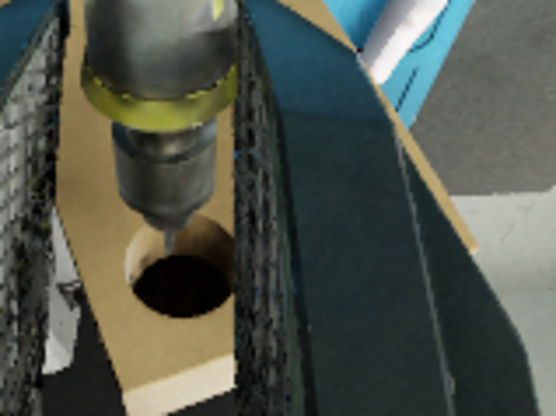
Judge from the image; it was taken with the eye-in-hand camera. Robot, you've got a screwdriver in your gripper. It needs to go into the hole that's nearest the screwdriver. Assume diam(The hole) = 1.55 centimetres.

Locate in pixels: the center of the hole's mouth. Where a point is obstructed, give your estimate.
(183, 263)
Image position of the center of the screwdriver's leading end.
(169, 252)
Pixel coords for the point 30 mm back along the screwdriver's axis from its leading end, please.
(161, 53)
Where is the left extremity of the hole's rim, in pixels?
(124, 263)
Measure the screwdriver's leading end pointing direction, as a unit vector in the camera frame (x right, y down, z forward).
[-0.01, 0.77, 0.64]
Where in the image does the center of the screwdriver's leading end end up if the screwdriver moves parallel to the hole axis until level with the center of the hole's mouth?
(170, 283)
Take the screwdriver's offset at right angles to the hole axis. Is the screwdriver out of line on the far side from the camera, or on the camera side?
On the camera side, 2.9 mm.
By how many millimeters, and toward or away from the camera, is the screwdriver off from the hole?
2.9 mm toward the camera.
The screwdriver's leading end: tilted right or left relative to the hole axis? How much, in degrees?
Right, 1.3 degrees
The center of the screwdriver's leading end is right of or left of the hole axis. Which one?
Left
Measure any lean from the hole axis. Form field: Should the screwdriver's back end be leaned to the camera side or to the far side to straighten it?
The back end should be leaned 13.2° to the camera side.
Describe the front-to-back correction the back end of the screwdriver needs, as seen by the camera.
Leaning toward the camera
